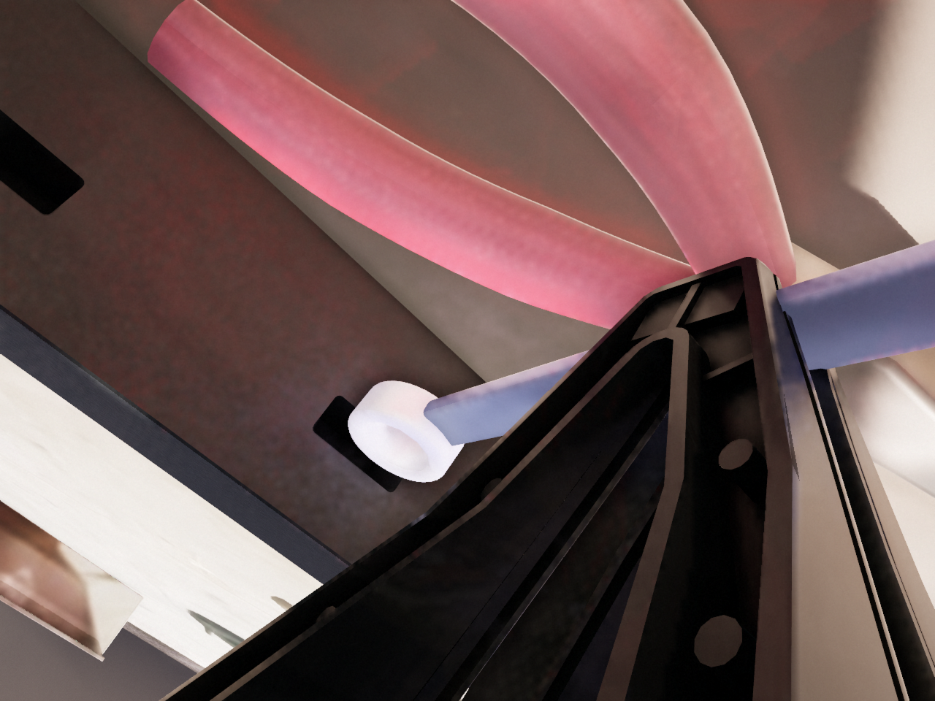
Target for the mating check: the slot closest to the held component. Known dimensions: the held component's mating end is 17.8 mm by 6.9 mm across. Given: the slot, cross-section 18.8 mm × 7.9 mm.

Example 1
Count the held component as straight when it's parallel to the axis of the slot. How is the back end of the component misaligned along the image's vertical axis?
Tilted up

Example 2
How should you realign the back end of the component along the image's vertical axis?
Tilt it down

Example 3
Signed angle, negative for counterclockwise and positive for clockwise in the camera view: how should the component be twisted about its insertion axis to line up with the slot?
-2°

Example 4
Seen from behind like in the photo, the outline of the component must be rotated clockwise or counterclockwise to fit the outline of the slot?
counterclockwise

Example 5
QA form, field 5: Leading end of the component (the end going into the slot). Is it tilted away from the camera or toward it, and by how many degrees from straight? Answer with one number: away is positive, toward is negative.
-4°
